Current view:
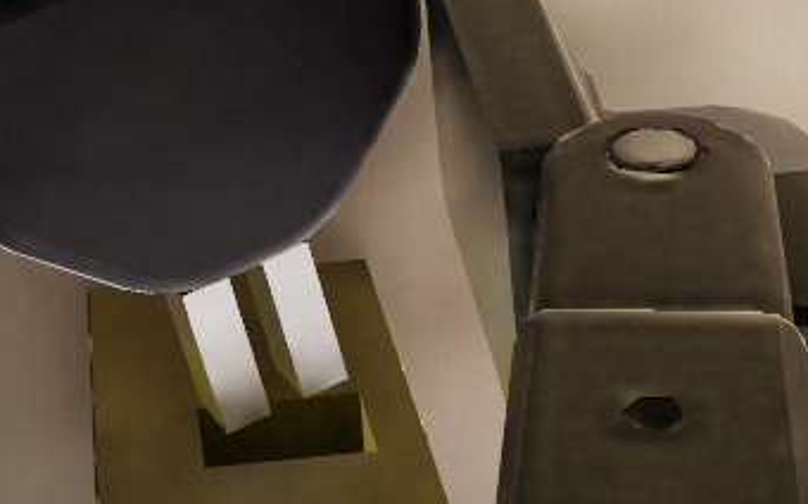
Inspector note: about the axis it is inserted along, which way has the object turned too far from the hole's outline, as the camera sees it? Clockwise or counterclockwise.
counterclockwise

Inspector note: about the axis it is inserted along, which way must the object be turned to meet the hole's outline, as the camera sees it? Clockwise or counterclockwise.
clockwise

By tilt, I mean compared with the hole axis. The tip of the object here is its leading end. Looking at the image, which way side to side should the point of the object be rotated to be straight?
Left

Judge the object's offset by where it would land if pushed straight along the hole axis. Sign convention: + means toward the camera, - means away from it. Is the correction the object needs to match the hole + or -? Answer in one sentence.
The correction is +.

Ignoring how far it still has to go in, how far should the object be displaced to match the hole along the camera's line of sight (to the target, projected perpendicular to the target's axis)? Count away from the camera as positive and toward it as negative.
-1.8 mm

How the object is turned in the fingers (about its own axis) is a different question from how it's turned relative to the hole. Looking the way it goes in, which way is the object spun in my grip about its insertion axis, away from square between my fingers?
Counterclockwise

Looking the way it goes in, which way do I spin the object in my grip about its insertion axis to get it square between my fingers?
Clockwise

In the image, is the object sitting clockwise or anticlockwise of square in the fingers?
anticlockwise
